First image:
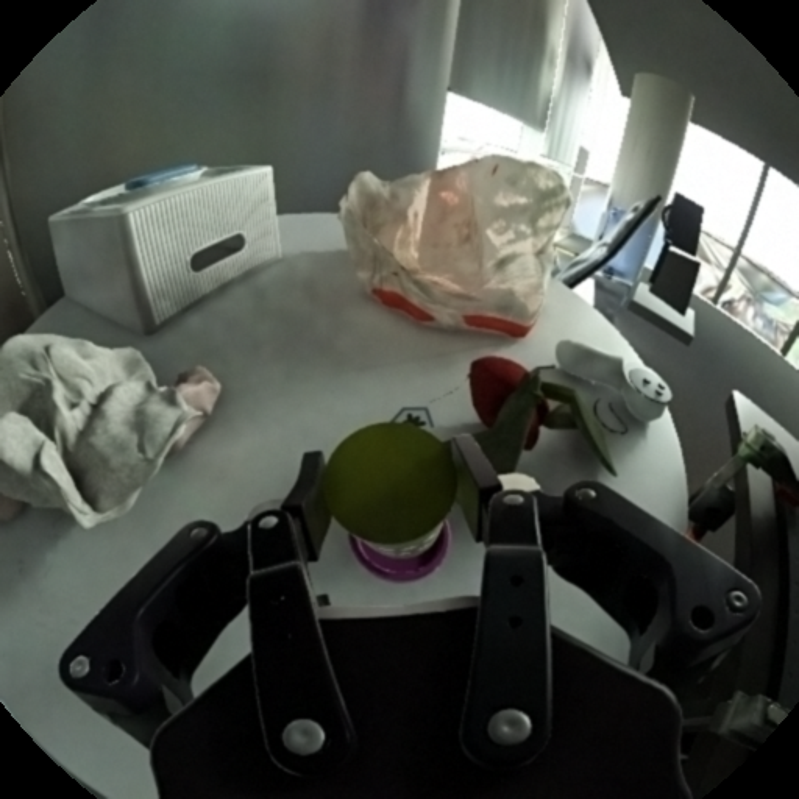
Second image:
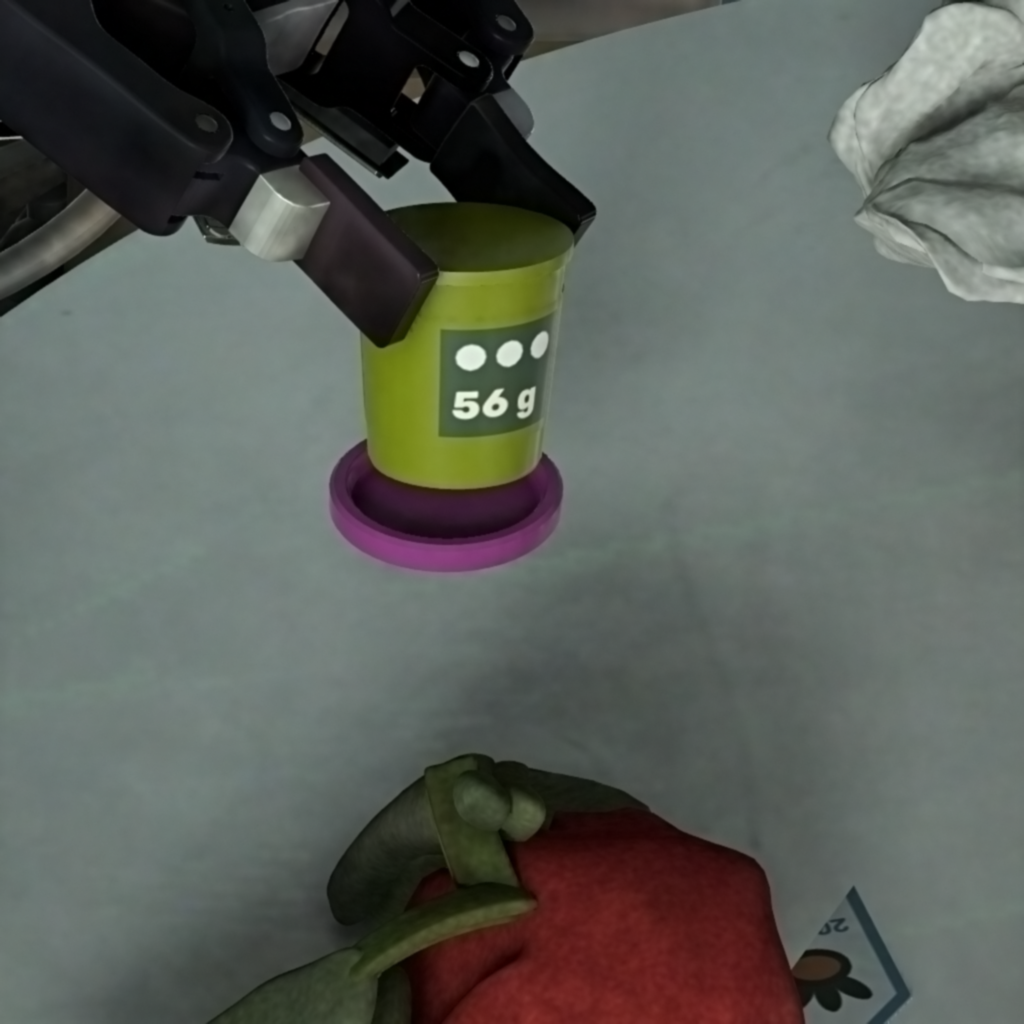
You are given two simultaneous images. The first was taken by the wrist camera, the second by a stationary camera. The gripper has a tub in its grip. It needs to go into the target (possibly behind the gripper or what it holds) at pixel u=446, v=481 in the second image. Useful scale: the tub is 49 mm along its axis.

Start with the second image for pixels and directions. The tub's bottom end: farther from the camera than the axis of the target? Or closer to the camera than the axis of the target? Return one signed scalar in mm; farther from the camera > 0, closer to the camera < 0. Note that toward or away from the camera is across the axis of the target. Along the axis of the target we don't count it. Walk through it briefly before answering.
The second image: leading end at [454, 458], target at [446, 481]
The first image: leading end at [401, 521], target at [400, 531]
Let g be the gap along the axis, d the offset away from the second image's camera, and s the offset to the right in the second image
s ≈ 1.8 mm
In the second image it looks 5.0 mm out along the axis: 0.83 g + 0.56 d = 5.0
In the first image it looks 4.8 mm out along the axis: 0.42 g - 0.76 d + 0.49 s = 4.8
Solving: g = 6.9 mm, d = -1.3 mm
So: -1.3
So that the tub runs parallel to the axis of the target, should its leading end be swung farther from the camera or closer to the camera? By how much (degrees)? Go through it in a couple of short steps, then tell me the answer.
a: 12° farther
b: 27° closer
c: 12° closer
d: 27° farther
Leading end at [454, 458]
30 mm back along its center line: [456, 325]
If it were straight, that would be at [456, 338]
The difference has a component of 15.5 px farther from the camera
At about 2.5 px/mm, that's 15.5 / 2.5 = 6.2 mm
Its tail end leans asin(6.2 / 30) = 12° that way, so its leading end points closer to the camera
So: a
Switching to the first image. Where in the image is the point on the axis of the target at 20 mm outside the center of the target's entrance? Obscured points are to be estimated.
[405, 512]
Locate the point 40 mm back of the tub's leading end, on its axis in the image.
[396, 488]
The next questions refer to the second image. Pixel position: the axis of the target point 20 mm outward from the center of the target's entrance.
[447, 403]
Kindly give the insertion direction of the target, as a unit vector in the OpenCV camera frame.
[-0.02, 0.83, 0.56]
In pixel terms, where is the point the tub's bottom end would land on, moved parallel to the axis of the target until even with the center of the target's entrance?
[454, 484]
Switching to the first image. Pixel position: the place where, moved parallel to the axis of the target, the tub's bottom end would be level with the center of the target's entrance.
[399, 527]
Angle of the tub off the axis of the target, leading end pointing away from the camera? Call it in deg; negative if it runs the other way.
+10
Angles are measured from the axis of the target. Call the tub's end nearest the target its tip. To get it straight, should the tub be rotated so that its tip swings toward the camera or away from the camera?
Toward the camera
